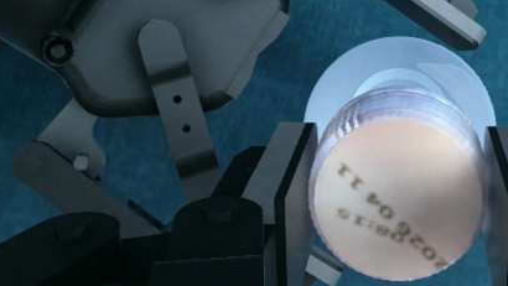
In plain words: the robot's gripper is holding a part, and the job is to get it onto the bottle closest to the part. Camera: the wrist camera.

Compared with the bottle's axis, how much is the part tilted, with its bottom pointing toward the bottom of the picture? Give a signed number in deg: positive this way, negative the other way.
-22

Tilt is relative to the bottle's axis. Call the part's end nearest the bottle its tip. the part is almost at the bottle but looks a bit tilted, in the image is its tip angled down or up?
its tip is angled up.

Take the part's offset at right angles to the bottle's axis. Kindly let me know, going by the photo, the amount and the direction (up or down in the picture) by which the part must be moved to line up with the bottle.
Up, 15.8 mm

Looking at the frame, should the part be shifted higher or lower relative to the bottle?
Higher

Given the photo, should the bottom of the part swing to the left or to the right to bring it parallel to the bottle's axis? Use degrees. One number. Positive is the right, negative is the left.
-1

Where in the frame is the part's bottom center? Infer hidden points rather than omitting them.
[399, 167]

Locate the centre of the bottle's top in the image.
[399, 117]

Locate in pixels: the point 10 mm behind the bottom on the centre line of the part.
[399, 183]

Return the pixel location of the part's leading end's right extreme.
[484, 168]

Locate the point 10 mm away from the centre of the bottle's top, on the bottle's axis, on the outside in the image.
[399, 110]

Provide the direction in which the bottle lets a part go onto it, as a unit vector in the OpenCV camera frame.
[0.03, 0.22, 0.98]

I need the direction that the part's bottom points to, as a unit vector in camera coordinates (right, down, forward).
[0.05, -0.16, 0.99]

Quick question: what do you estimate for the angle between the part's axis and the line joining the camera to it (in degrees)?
17°

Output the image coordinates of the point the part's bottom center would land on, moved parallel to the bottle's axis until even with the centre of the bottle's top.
[397, 181]

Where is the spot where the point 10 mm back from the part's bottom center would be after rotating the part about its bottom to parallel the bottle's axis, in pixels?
[400, 162]
